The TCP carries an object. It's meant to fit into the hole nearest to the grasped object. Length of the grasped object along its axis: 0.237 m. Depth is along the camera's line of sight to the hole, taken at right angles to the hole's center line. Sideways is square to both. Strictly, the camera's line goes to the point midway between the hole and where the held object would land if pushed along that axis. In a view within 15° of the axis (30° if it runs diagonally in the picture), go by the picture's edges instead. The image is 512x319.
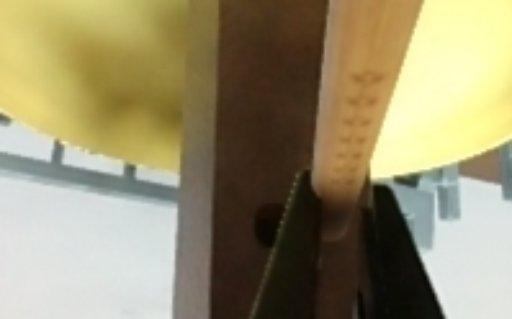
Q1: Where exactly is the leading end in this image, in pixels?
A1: (327, 223)

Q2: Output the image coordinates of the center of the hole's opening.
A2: (275, 225)

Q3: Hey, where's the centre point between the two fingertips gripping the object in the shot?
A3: (333, 200)

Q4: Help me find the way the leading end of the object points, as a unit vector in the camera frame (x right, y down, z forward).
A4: [-0.06, 0.42, 0.91]

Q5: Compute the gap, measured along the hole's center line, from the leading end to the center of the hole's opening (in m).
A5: 0.018

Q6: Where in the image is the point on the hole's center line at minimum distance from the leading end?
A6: (308, 204)

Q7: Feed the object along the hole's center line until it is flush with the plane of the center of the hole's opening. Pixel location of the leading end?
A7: (292, 242)

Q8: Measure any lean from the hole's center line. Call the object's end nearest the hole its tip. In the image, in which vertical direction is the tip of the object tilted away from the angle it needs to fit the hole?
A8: Down

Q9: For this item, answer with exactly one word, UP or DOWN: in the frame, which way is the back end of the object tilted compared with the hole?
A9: UP

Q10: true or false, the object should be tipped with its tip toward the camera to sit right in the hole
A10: true

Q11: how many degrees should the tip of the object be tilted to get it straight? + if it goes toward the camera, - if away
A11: +18°

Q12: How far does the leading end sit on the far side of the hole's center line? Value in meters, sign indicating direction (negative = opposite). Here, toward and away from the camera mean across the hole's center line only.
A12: 0.001

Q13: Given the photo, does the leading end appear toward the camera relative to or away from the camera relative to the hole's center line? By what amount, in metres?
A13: 0.001 m away

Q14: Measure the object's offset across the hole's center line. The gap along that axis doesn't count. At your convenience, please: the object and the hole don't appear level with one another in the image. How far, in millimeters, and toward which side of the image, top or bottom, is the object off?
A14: Toward the bottom, 5 mm
